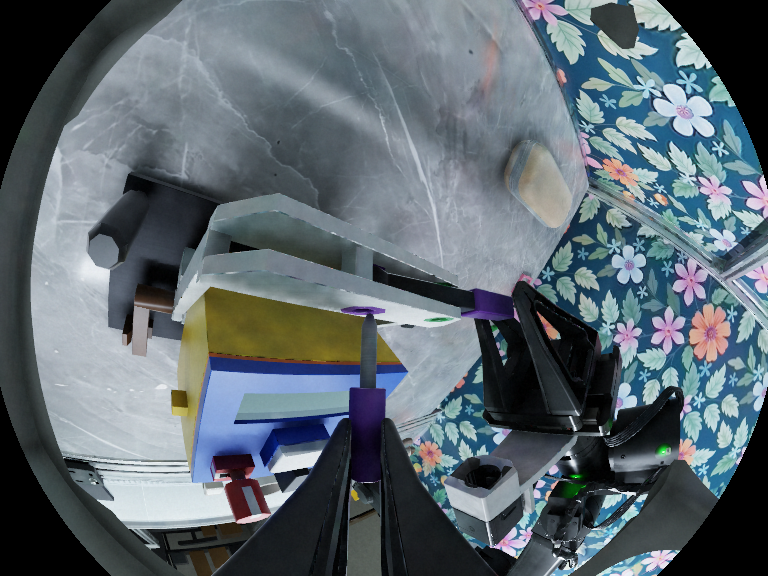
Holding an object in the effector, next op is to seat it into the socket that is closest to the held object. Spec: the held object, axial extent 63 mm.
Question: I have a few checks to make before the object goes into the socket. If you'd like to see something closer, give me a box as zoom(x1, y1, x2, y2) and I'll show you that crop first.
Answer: zoom(330, 300, 430, 400)
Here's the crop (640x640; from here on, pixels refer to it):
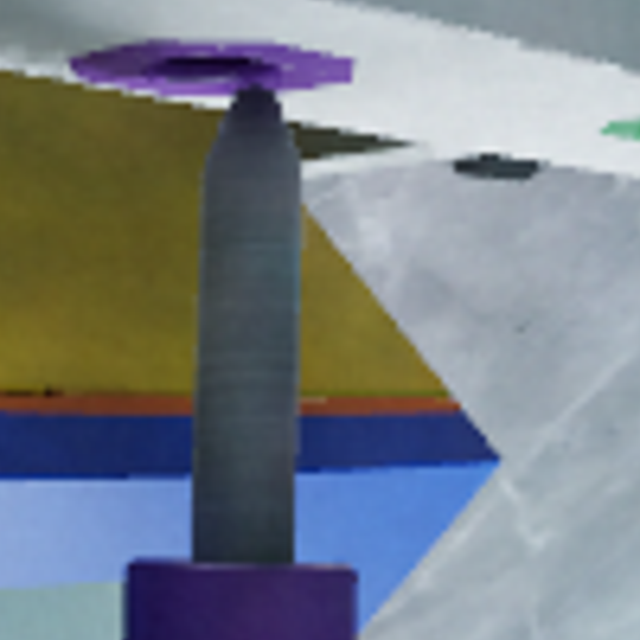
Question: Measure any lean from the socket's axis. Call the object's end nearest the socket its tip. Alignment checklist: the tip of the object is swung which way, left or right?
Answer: right
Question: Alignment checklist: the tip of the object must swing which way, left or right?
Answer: left
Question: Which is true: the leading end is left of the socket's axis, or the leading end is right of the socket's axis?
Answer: right
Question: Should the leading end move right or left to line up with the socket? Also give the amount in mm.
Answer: left, 2.6 mm
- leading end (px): [255, 88]
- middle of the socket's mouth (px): [213, 70]
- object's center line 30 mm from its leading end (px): [241, 594]
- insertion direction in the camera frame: [-0.01, -0.96, 0.27]
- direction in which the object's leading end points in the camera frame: [0.02, -0.94, 0.33]
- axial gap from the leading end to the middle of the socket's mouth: 1.1 mm
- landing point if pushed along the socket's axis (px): [255, 70]
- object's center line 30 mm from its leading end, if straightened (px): [254, 592]
